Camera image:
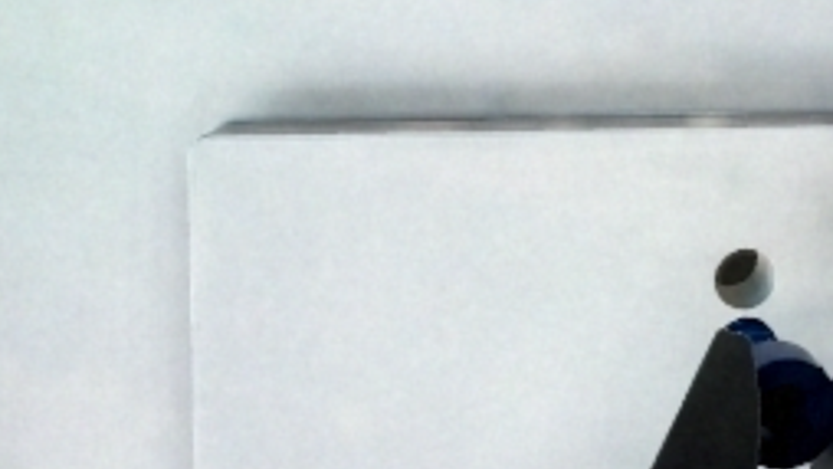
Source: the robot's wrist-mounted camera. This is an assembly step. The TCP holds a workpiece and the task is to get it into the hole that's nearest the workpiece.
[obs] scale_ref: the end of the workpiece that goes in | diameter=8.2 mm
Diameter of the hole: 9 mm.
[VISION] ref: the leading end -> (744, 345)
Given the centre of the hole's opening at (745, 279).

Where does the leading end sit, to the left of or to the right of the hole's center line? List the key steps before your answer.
Leading end at (744, 345), hole at (745, 279)
Gap along the axis ≈ 17.1 mm
Pushed straight in, it lands at (724, 312)
Its miss has a component of 21.8 px to the left
Scale that way ≈ 6.67 px/mm
Offset = 21.8 / 6.67 = 3.3 mm
Final answer: Left

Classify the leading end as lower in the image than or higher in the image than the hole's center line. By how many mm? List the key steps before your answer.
Leading end at (744, 345), hole at (745, 279)
Gap along the axis ≈ 17.1 mm
Pushed straight in, it lands at (724, 312)
Its miss has a component of 31.2 px toward the bottom of the picture
Scale that way ≈ 6.63 px/mm
Offset = 31.2 / 6.63 = 4.7 mm
Final answer: 4.7 mm lower
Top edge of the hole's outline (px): (745, 249)
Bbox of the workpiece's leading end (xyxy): [714, 315, 774, 375]
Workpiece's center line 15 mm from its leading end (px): (764, 378)
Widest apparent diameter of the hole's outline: 62 px
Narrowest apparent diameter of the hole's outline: 57 px
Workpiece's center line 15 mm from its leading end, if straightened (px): (766, 381)
